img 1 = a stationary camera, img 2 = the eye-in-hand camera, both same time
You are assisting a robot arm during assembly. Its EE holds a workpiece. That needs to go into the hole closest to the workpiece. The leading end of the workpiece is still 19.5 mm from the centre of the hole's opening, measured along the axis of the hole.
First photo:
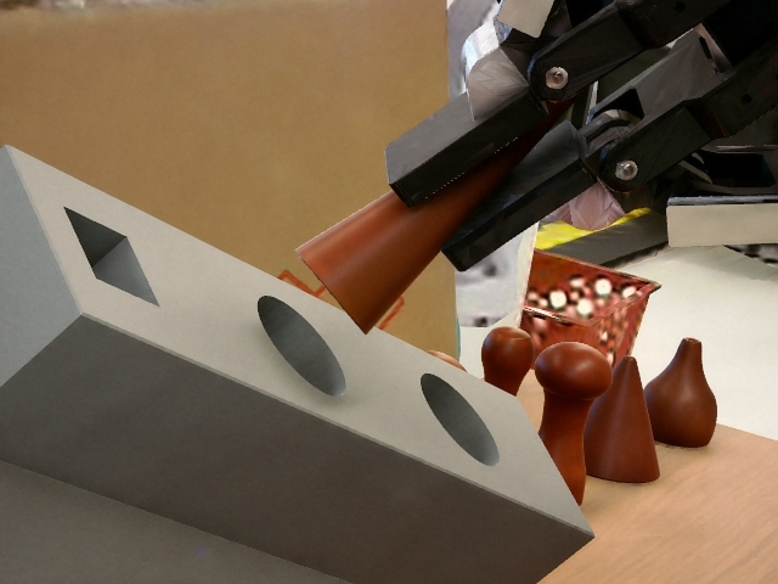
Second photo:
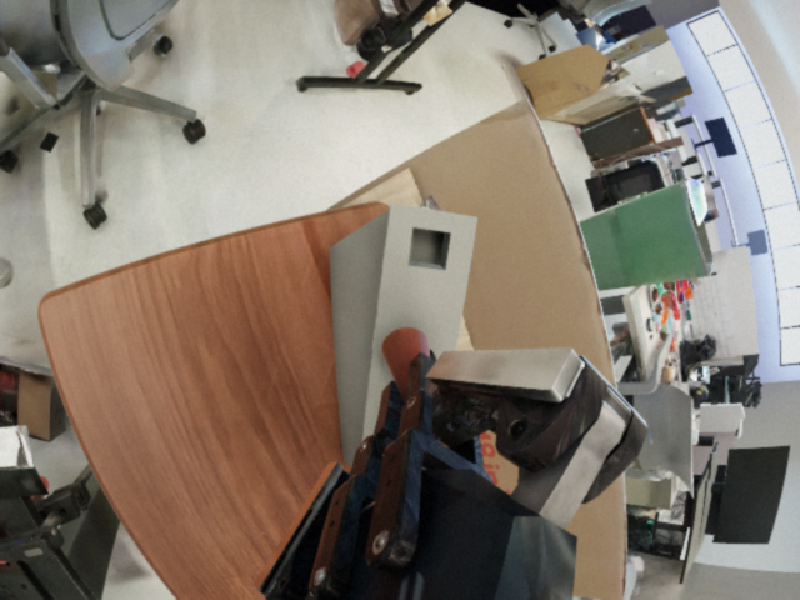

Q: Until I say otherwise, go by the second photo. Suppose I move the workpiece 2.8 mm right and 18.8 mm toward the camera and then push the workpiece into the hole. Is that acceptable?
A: No. That move goes the wrong way. Tilt the workpiece's rear end 7° left and 17° toward the camera, pivoting on its leading end. Shift the workpiece 2.8 mm right and 18.8 mm away from the camera. Then guide it straight in.
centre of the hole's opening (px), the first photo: (302, 345)
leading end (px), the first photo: (329, 292)
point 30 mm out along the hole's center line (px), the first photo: (396, 265)
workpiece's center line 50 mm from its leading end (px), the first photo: (501, 148)
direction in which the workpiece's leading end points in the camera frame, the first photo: [-0.77, 0.64, -0.02]
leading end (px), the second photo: (405, 347)
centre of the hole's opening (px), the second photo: (412, 366)
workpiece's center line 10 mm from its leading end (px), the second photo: (408, 358)
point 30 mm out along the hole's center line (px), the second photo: (414, 388)
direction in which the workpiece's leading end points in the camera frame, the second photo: [-0.15, -0.47, 0.87]
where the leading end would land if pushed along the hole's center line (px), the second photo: (404, 336)
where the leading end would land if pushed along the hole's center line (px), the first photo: (267, 346)
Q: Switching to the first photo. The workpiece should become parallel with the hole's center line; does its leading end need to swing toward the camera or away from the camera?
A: away
